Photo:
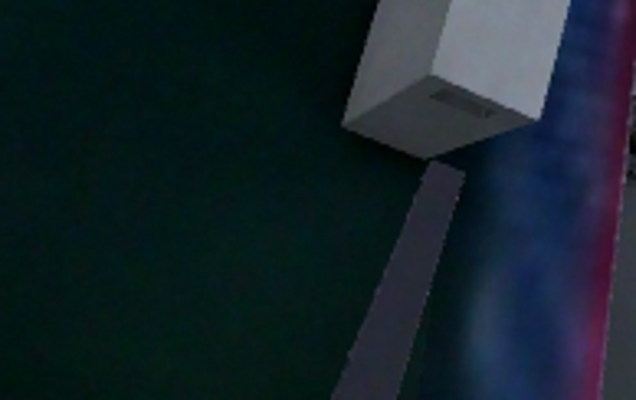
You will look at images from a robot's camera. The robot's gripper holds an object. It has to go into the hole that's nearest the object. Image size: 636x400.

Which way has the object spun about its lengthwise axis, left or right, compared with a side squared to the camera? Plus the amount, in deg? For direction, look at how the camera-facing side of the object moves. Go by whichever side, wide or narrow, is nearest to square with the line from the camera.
Unclear from this view: probably between 6.0° left and 25.0° right. I'd look again from closer, or from another side.
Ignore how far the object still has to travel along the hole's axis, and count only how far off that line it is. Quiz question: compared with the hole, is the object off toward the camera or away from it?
Away from it
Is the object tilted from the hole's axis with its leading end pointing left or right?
Right
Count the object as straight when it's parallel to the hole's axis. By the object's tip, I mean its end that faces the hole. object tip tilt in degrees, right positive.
4.4
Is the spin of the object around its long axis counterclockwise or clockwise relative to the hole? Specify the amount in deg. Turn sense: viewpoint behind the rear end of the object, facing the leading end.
Unclear from this view: somewhere between 6.0° clockwise and 25.0° counterclockwise. I'd look again from closer, or from another side.
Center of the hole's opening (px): (463, 104)
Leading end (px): (447, 166)
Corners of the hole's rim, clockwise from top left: (428, 96), (443, 88), (499, 112), (482, 119)
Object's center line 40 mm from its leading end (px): (375, 363)
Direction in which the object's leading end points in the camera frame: [0.36, -0.93, 0.11]
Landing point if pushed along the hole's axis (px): (463, 111)
